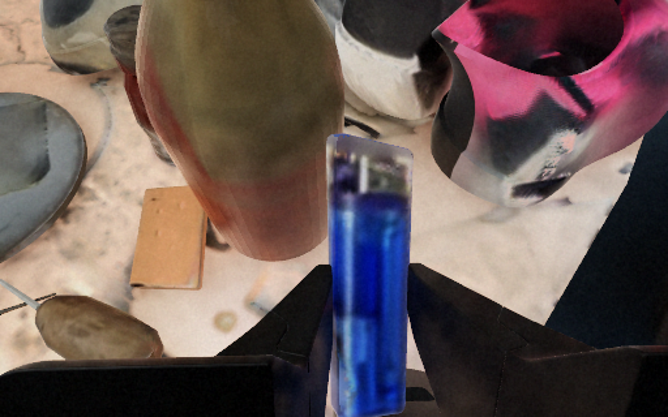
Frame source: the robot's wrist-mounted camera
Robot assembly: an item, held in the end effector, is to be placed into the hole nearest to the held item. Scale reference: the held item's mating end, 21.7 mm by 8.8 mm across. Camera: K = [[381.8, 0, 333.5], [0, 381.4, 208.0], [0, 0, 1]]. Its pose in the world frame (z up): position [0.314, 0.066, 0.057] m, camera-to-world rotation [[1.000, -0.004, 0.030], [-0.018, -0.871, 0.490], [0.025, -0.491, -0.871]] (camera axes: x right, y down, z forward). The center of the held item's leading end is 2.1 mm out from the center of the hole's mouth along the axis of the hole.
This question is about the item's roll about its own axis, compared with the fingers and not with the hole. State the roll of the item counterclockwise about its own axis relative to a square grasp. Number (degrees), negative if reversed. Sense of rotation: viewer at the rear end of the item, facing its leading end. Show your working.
Across its leading end, its midline runs from (333, 416) to (400, 405)
Square in the fingers, that would run from (332, 411) to (402, 409)
So it's rolled about 11° counterclockwise
Final answer: +11
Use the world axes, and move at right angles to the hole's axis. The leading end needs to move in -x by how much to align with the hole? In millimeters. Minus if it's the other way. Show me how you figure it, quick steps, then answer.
Move right ≈ 10.0 mm, along [0.99, -0.08, 0.14]
Move away from the camera ≈ 15.9 mm, along [0.16, 0.48, -0.86]
x: 10.0 × 0.99 + 15.9 × 0.16 = 12.4 mm
Final answer: -12.4
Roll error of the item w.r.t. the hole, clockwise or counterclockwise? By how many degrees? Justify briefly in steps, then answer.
Across its leading end, its midline runs from (333, 416) to (400, 405)
Matched to the hole, that would run from (332, 411) to (402, 409)
So it's rolled about 11° counterclockwise
Final answer: 11 degrees counterclockwise
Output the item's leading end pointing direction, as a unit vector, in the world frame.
[0.01, -0.79, -0.62]
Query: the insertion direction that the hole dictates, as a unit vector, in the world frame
[0.00, -0.87, -0.49]
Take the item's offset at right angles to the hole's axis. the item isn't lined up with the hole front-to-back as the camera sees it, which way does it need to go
back, away from the camera
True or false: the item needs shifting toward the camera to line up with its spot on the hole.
False
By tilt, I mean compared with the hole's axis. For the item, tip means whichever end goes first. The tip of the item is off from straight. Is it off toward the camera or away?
away
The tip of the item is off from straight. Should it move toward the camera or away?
toward
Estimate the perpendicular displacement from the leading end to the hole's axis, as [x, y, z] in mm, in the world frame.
[12.4, 6.9, -12.3]
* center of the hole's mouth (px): (398, 394)
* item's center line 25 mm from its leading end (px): (368, 333)
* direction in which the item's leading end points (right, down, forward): [0.01, 0.99, 0.15]
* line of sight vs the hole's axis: 64 degrees
